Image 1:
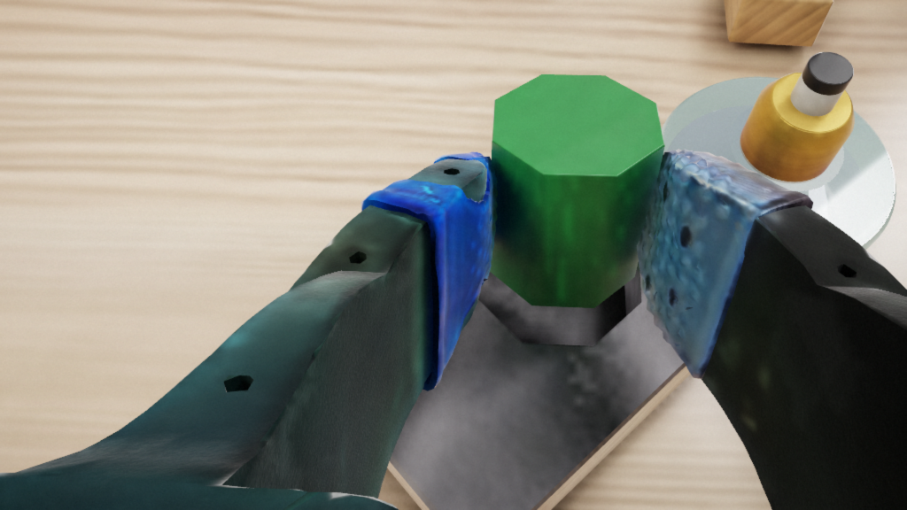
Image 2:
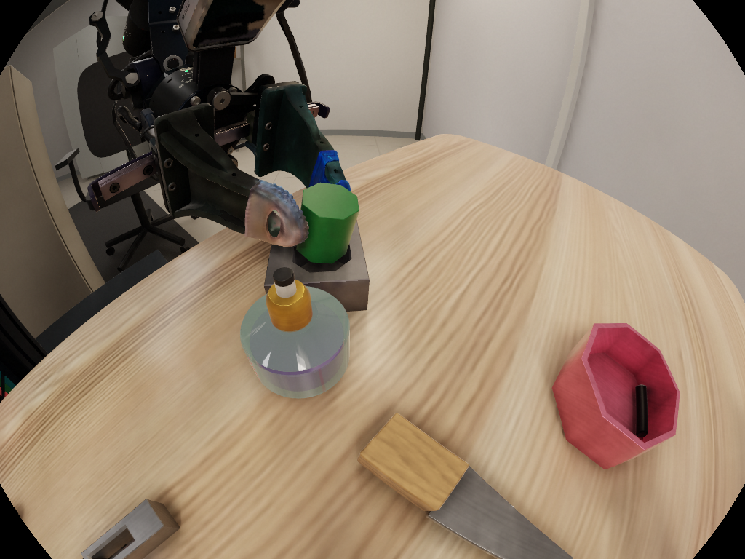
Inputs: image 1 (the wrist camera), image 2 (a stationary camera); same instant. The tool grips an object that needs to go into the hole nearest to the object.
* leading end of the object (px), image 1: (560, 253)
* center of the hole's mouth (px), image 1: (557, 268)
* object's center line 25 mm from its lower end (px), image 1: (574, 137)
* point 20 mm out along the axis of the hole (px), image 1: (567, 208)
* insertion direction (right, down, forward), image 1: [0.04, 0.47, 0.88]
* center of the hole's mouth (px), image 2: (321, 252)
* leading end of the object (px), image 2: (321, 244)
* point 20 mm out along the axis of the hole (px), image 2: (320, 218)
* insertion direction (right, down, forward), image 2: [-0.06, 0.73, 0.68]
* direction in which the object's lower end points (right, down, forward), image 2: [-0.27, 0.59, 0.76]
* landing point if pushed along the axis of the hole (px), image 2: (321, 253)
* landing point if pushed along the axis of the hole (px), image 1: (558, 267)
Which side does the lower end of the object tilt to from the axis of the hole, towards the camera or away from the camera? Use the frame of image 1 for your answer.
towards
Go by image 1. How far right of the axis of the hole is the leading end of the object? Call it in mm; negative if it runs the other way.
0
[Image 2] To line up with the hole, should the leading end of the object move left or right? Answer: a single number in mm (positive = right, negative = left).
0
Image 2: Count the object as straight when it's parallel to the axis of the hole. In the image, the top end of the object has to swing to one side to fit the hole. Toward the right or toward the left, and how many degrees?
Toward the left, 10.3°
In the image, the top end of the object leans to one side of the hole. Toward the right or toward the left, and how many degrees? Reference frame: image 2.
Toward the right, 10.3°
